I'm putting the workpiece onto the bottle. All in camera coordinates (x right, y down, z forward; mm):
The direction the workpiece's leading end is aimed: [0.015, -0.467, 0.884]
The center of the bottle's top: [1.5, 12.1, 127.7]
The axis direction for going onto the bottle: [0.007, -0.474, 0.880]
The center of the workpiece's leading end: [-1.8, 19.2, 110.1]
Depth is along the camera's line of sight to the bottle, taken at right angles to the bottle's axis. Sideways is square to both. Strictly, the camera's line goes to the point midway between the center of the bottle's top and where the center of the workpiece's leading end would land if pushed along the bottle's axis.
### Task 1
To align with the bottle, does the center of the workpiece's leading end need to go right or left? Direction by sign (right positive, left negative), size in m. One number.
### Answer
0.0032
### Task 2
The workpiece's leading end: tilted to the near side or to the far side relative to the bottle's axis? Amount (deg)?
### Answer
0°
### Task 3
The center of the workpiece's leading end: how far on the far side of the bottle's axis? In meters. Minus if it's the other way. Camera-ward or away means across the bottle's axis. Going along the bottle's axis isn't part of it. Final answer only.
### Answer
-0.0021
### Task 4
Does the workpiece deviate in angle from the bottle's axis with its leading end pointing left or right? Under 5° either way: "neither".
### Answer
neither
